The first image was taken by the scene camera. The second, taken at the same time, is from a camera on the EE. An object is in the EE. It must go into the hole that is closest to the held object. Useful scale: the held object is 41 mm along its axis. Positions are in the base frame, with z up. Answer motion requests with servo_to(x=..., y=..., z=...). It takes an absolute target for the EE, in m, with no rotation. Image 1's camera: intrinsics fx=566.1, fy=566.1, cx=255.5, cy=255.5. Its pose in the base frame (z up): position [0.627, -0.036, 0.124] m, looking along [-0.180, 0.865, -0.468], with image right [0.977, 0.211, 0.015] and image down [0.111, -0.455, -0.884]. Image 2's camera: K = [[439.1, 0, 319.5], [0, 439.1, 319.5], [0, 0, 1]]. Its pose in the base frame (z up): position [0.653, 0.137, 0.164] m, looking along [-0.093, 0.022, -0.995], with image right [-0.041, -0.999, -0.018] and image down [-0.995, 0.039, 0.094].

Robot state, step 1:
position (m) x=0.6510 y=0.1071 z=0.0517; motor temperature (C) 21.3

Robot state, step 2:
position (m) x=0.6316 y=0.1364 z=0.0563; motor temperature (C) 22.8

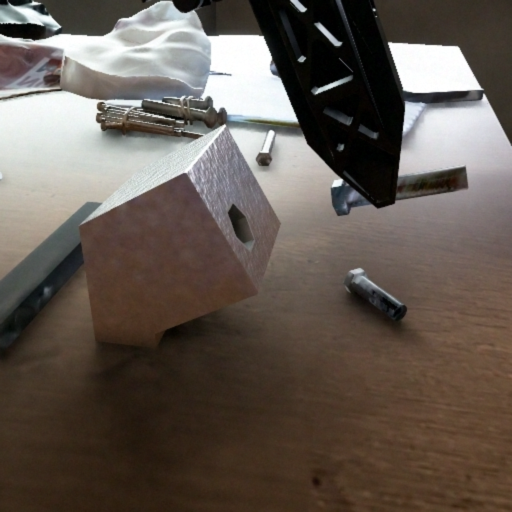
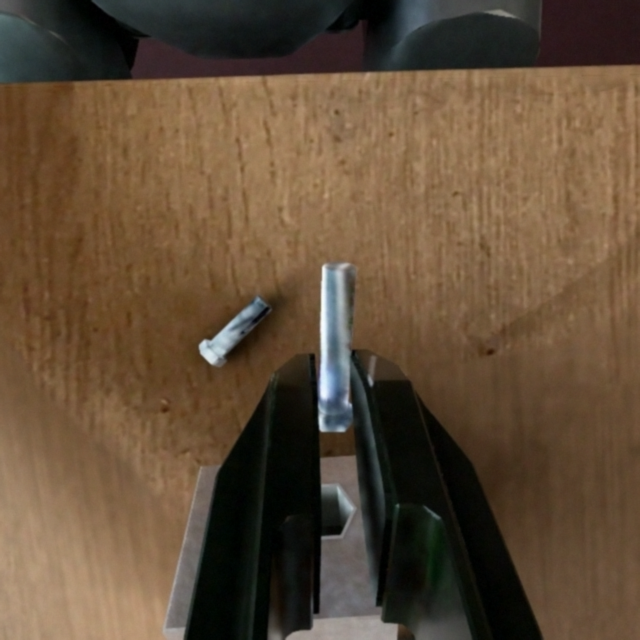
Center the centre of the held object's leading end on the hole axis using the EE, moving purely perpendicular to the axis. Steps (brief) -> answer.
Now at x=0.6316 y=0.1364 z=0.0563
Move by x=-0.0016 y=0.0045 z=0.0025
x: 0.6316 - 0.0016 = 0.6300
y: 0.1364 + 0.0045 = 0.1409
z: 0.0563 + 0.0025 = 0.0588
=> servo_to(x=0.6300, y=0.1409, z=0.0588)
